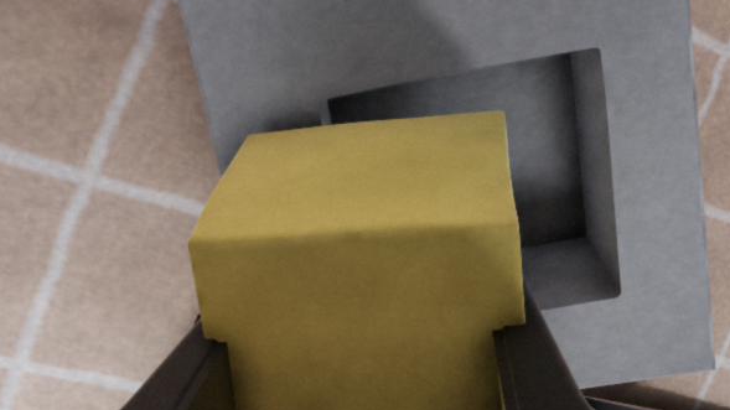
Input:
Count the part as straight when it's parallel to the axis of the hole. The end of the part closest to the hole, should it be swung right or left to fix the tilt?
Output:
It should be swung left.
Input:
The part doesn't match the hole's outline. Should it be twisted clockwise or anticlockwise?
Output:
anticlockwise
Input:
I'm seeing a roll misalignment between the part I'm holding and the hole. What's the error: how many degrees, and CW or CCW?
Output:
4° CW
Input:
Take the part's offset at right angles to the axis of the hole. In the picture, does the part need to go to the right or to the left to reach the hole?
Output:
It needs to go to the right.
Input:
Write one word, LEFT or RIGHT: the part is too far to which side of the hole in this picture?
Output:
LEFT
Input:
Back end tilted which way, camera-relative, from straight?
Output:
Toward the camera.
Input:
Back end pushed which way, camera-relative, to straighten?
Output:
Away from the camera.
